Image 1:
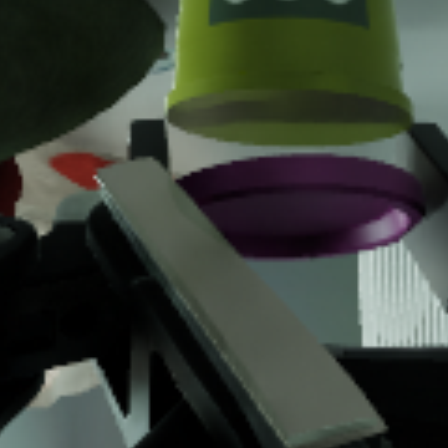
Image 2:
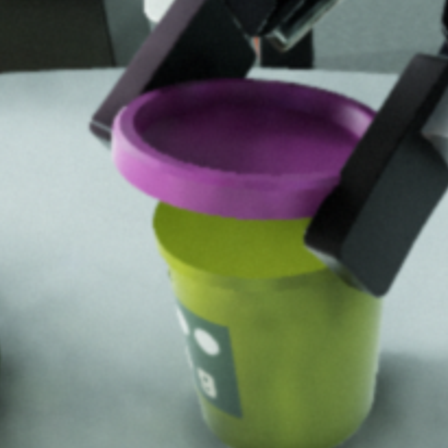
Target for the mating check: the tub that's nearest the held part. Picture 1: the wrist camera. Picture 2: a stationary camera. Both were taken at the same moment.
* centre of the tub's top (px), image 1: (286, 122)
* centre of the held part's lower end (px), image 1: (288, 198)
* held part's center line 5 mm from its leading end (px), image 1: (290, 223)
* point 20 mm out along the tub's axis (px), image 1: (283, 226)
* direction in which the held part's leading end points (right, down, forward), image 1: [0.00, -0.93, 0.37]
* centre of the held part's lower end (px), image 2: (254, 155)
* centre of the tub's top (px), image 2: (275, 204)
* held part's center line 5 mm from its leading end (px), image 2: (256, 130)
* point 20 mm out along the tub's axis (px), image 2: (265, 111)
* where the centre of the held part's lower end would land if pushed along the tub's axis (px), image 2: (262, 220)
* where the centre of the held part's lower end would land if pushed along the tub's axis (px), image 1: (290, 129)
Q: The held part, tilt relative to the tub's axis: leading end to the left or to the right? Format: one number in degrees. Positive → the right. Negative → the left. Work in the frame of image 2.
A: -9
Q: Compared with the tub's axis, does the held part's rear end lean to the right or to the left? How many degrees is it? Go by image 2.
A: right, 9 degrees
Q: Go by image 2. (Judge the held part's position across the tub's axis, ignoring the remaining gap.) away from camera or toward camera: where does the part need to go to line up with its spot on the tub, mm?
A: away from camera, 5.2 mm
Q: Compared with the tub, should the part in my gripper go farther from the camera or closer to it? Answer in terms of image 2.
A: It should go farther from the camera.
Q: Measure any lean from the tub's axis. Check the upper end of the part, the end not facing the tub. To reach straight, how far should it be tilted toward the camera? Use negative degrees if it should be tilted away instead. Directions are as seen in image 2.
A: 4°
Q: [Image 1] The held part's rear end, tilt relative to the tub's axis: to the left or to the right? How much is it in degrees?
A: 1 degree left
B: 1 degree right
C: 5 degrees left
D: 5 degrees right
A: D
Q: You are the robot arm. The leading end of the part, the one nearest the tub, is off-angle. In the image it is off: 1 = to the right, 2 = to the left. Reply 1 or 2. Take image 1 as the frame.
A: 2
